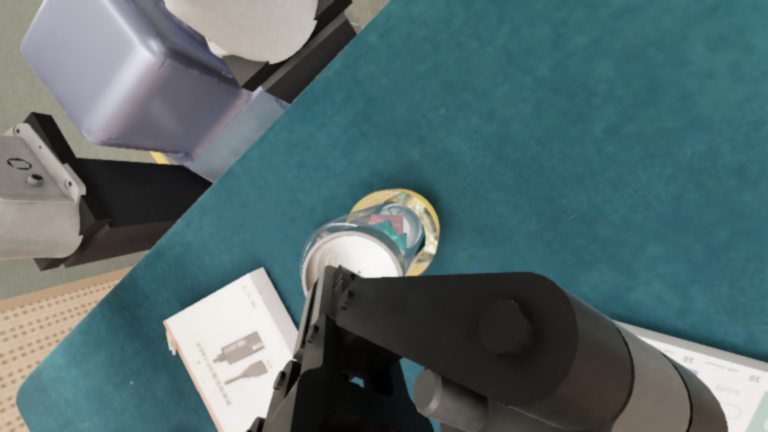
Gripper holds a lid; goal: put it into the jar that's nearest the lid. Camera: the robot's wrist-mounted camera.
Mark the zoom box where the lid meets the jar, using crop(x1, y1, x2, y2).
crop(230, 110, 480, 360)
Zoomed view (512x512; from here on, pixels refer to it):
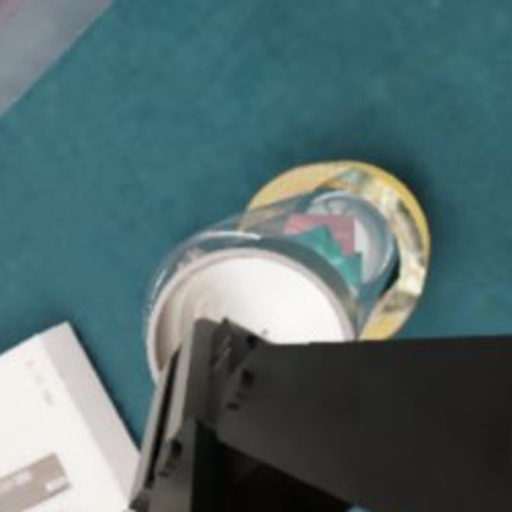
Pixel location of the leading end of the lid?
(271, 323)
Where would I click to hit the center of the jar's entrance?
(235, 331)
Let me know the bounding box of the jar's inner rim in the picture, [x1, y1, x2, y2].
[151, 239, 325, 419]
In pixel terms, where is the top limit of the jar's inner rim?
(234, 239)
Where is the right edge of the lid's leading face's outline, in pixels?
(359, 328)
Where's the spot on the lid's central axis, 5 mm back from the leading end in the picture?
(266, 330)
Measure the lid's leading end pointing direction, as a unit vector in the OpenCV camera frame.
[0.17, -0.15, 0.97]
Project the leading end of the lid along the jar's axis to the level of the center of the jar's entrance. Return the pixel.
(281, 313)
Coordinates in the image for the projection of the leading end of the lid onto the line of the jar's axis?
(222, 342)
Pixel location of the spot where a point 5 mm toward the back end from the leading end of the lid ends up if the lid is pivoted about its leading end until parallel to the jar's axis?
(265, 329)
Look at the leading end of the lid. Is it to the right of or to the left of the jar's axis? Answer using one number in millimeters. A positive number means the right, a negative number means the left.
14
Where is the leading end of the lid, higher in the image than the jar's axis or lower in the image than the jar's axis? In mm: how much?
6 mm higher
